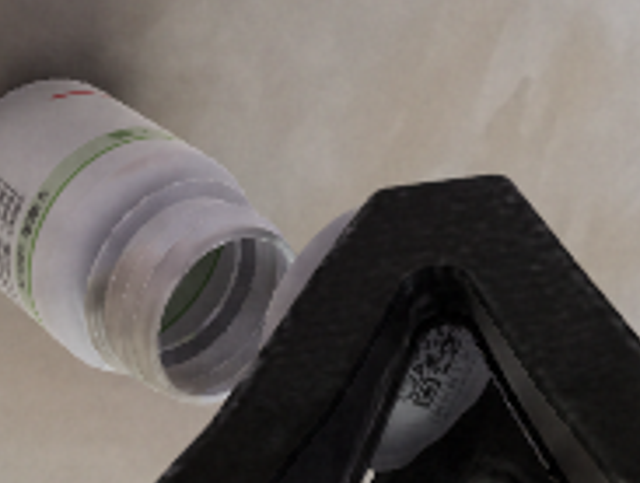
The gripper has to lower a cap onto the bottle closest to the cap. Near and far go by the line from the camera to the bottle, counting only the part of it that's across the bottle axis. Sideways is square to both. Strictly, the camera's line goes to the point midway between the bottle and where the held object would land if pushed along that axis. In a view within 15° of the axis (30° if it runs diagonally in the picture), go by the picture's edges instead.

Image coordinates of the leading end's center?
(353, 310)
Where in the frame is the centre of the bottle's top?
(229, 318)
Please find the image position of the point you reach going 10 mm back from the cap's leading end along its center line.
(416, 353)
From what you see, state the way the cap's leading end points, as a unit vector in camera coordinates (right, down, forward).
[-0.67, -0.26, 0.70]
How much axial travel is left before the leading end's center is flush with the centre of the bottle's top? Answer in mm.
19 mm
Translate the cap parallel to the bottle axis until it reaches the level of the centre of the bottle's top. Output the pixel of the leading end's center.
(253, 244)
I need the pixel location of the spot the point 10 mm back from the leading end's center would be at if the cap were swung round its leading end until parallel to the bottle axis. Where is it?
(414, 350)
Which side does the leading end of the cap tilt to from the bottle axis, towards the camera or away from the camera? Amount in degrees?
Towards, 3.8°
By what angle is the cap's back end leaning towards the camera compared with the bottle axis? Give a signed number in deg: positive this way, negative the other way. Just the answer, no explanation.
-3.8
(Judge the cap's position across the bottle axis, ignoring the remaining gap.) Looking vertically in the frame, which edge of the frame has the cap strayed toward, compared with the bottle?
The top edge
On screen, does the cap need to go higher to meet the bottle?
No
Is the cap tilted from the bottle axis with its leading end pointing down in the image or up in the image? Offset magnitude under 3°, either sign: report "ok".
ok
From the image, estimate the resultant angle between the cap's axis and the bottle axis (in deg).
3.8°
